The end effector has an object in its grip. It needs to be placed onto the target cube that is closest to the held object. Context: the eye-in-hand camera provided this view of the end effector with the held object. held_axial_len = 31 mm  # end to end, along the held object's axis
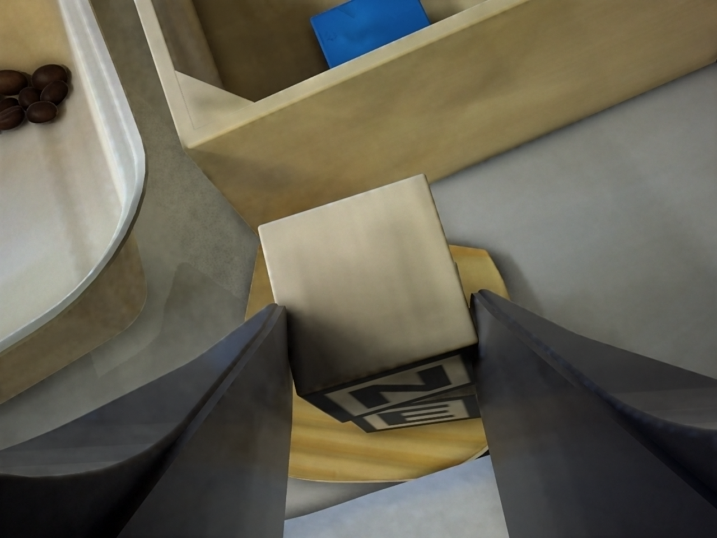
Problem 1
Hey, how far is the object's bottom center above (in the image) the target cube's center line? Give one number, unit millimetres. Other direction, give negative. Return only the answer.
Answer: -2.5
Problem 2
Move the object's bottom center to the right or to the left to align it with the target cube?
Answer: left
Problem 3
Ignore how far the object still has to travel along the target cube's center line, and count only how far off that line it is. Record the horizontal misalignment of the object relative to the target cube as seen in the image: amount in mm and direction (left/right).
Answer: 1.6 mm right
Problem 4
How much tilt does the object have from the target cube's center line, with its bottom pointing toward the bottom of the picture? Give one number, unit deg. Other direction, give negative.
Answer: 0
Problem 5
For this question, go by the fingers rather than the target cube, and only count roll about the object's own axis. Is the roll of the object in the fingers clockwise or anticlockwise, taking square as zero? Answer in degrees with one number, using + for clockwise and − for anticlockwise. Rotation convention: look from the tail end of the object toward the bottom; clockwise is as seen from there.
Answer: -11
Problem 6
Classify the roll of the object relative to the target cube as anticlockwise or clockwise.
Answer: anticlockwise
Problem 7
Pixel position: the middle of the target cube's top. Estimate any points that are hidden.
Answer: [397, 335]
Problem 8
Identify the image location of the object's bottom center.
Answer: [393, 328]
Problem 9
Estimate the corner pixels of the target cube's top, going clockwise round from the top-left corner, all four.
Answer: [324, 282], [456, 259], [477, 393], [336, 414]
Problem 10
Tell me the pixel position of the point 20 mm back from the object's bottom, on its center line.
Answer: [376, 299]
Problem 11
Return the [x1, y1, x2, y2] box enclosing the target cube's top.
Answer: [324, 259, 477, 414]
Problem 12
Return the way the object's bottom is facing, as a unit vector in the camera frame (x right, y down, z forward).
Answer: [0.19, 0.32, 0.93]
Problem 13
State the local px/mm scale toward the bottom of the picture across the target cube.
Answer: 4.6
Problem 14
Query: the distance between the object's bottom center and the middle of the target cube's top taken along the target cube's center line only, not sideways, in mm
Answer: 15.6 mm
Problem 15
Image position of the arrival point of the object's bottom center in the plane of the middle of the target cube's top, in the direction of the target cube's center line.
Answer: [405, 347]
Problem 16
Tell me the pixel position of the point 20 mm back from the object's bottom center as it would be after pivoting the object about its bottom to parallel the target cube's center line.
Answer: [375, 299]
